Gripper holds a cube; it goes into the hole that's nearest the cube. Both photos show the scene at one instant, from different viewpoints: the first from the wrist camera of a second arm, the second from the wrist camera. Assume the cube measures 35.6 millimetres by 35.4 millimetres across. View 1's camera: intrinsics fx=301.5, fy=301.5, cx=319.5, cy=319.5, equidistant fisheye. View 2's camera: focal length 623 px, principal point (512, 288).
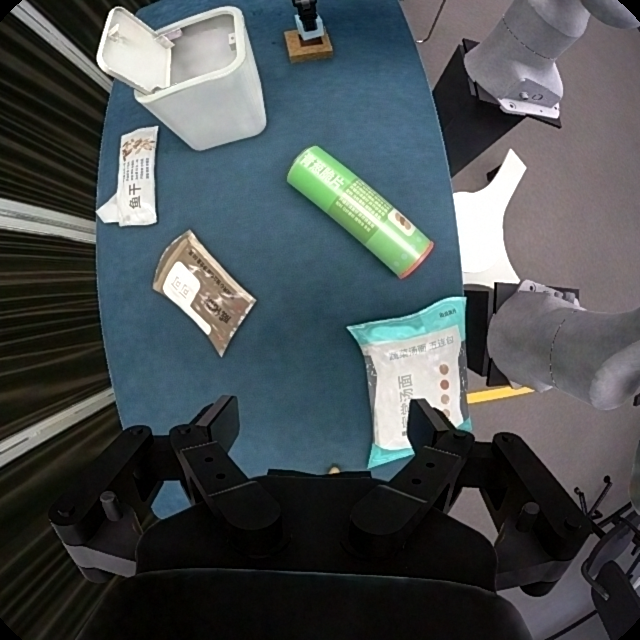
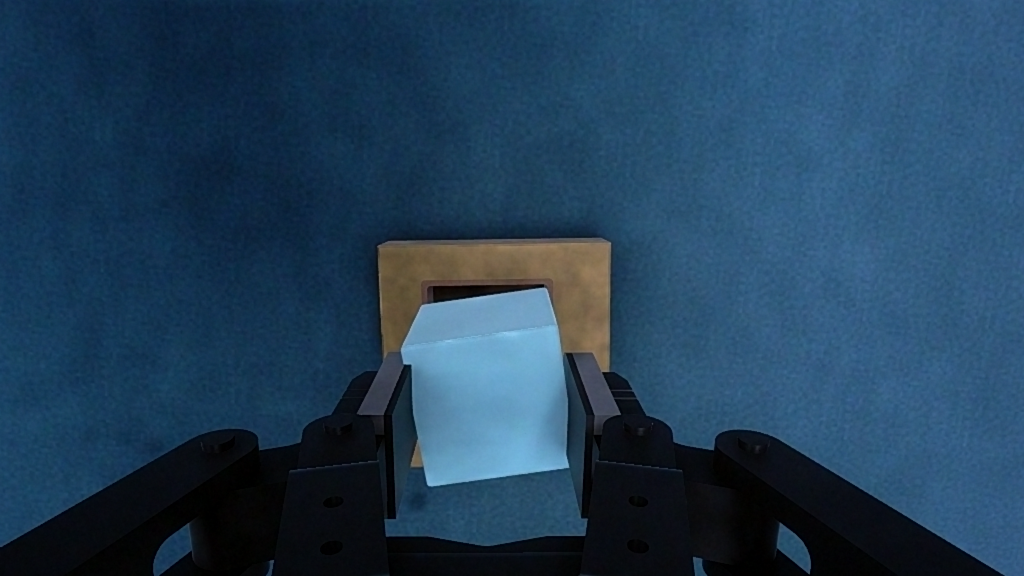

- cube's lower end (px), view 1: (310, 32)
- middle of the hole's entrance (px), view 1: (310, 38)
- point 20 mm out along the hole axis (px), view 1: (309, 31)
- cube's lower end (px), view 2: (492, 354)
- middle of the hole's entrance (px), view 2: (488, 343)
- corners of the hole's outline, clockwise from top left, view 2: (426, 286), (547, 284), (547, 398), (431, 401)
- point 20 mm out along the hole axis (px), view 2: (486, 360)
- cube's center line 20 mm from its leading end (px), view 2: (491, 381)
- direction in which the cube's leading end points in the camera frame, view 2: [-0.02, -0.24, 0.97]
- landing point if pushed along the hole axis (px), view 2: (493, 338)
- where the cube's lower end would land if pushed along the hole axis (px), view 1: (311, 39)
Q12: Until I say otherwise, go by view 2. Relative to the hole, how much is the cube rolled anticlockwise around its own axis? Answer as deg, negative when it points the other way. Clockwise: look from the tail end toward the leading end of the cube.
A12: 7
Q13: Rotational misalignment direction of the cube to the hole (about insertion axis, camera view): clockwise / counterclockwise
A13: counterclockwise
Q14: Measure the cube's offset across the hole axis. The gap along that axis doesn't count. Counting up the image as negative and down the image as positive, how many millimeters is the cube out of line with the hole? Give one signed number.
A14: -1.5 mm
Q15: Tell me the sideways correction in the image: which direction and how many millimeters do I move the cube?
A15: Left, 1.7 mm
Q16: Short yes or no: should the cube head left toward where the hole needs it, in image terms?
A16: Yes
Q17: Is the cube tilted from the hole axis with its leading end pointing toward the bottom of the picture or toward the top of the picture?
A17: up
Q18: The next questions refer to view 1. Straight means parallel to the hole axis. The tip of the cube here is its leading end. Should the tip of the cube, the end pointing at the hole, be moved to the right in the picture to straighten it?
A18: No
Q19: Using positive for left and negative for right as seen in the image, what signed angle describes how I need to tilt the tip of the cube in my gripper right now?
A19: 5°
